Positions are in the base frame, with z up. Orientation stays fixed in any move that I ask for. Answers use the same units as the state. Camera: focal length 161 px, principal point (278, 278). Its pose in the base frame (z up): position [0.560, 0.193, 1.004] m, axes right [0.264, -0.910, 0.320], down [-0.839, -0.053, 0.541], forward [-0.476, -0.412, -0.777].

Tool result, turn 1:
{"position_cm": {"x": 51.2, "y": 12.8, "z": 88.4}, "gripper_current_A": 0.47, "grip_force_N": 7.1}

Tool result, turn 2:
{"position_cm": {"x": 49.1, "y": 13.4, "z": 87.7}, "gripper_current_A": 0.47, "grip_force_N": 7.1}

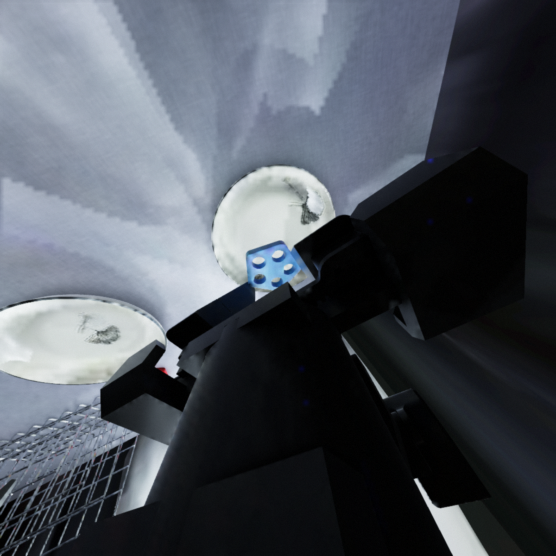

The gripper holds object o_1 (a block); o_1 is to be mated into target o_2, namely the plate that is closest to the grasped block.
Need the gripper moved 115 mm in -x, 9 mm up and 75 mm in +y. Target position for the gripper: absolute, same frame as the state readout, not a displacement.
{"x": 37.6, "y": 20.9, "z": 88.6}

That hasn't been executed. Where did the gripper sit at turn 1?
{"x": 51.2, "y": 12.8, "z": 88.4}

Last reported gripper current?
0.47 A
